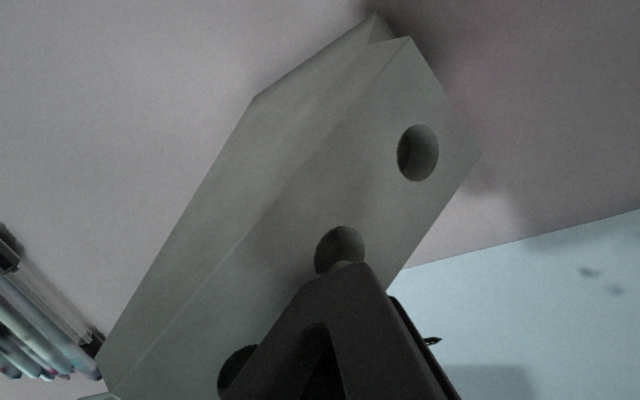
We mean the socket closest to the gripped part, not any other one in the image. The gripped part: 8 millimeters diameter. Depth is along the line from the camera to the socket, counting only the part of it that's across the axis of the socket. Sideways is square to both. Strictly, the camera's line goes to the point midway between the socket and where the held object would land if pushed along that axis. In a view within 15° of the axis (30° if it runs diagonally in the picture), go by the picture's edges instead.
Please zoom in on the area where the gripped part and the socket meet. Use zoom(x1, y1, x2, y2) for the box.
zoom(230, 170, 420, 360)
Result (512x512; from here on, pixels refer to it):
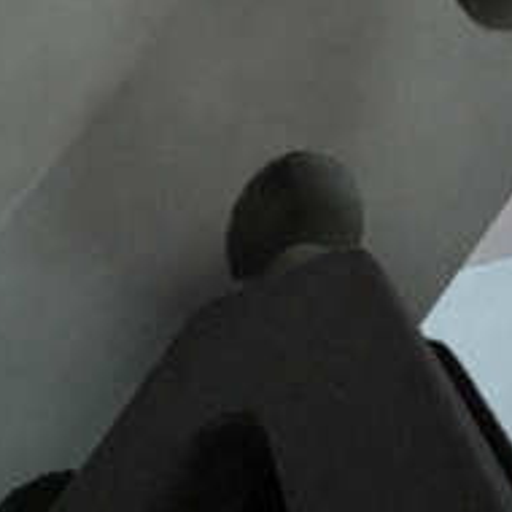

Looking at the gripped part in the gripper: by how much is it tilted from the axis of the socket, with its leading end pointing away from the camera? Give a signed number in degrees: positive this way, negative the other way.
4

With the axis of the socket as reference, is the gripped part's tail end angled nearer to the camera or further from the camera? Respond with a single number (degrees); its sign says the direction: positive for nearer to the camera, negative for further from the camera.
4

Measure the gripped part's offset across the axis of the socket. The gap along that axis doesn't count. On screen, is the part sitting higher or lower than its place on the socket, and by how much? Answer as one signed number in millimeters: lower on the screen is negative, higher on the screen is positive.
-4 mm

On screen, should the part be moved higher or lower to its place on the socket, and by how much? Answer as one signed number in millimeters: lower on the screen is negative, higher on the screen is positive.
+4 mm

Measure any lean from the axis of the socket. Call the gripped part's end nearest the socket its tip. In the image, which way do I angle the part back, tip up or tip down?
Tip down

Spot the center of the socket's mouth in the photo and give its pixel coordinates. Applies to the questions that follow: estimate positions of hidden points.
[297, 232]

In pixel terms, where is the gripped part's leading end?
[298, 291]

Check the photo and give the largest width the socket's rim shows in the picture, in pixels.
170 px

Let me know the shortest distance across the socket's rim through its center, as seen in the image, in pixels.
131 px

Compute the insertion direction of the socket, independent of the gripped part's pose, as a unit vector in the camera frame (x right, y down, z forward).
[-0.54, -0.13, 0.83]

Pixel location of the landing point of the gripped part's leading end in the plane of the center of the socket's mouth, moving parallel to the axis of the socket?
[278, 282]
